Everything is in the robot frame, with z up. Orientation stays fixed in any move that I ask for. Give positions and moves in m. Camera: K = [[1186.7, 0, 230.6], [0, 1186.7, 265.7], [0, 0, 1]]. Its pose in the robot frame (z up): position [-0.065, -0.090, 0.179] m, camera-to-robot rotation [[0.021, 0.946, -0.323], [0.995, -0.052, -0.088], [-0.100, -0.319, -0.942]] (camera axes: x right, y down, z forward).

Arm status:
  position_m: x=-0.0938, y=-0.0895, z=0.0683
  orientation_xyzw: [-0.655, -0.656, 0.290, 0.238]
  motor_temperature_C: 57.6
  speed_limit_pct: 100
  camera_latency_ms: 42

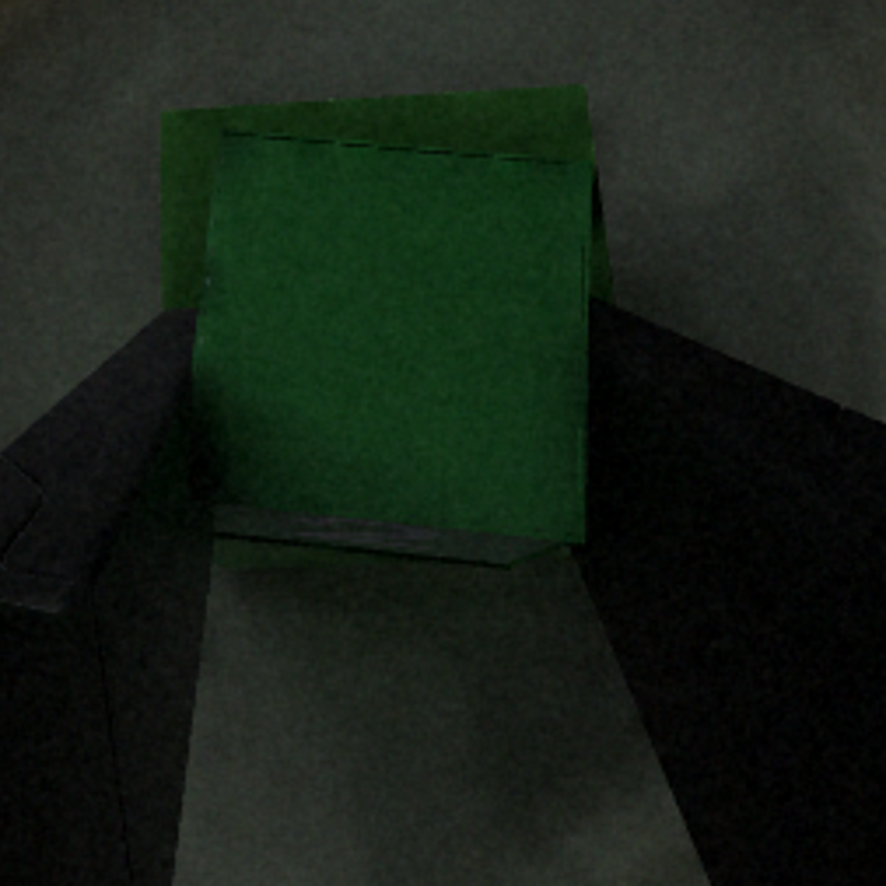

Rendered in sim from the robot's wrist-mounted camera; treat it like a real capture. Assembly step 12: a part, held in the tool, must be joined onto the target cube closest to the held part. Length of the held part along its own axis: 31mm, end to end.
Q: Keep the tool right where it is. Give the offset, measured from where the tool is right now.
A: x=0.0000, y=0.0000, z=0.0000

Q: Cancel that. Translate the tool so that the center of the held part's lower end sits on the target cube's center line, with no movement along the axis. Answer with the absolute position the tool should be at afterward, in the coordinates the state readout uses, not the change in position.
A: x=-0.1059, y=-0.0866, z=0.0683
